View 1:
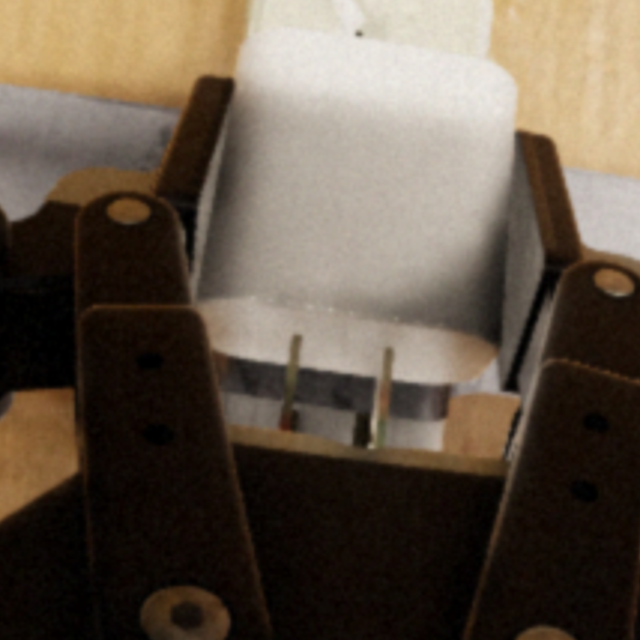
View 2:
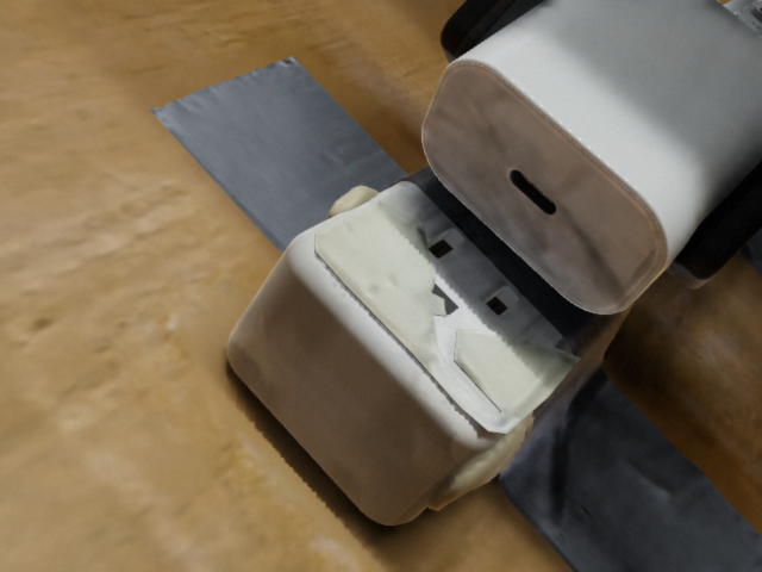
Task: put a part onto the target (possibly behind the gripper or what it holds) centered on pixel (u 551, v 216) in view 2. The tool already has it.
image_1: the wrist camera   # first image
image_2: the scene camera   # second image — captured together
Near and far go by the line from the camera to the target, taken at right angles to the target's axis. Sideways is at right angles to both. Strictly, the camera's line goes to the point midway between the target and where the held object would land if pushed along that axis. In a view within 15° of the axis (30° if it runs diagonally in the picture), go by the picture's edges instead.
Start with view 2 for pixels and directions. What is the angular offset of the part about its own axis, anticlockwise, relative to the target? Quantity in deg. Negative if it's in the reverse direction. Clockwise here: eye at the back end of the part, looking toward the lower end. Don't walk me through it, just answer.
-0.5

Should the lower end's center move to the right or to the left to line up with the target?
right

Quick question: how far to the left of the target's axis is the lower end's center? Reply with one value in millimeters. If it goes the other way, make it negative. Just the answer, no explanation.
0.9

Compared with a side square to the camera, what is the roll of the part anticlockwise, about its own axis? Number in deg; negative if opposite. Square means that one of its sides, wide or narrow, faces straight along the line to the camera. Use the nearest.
-12.3

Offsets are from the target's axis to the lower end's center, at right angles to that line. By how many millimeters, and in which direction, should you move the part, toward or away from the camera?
3.8 mm away from the camera

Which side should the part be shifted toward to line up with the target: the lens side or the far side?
the far side

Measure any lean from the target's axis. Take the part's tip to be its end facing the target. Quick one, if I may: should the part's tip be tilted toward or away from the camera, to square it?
Toward

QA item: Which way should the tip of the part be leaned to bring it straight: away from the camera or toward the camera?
The tip should be leaned 20.2° toward the camera.

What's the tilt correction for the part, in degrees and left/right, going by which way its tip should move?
5.6° left

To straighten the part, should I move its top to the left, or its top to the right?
Top to the right
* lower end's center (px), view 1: (348,245)
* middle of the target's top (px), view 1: (342,269)
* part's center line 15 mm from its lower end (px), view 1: (359,206)
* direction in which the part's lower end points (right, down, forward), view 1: [-0.16, 0.36, 0.92]
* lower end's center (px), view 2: (579,177)
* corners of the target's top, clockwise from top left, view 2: (404,176), (531,113), (674,250), (576,349)
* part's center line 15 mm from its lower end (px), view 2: (617,121)
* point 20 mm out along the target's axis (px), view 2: (622,137)
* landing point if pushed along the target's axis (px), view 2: (540,221)
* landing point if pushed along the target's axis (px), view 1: (347,247)

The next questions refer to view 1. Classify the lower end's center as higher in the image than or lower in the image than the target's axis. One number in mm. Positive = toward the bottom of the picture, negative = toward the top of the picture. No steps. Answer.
-3.8

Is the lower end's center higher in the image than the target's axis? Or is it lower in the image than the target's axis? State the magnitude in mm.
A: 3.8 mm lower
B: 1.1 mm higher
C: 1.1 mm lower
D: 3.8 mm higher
D
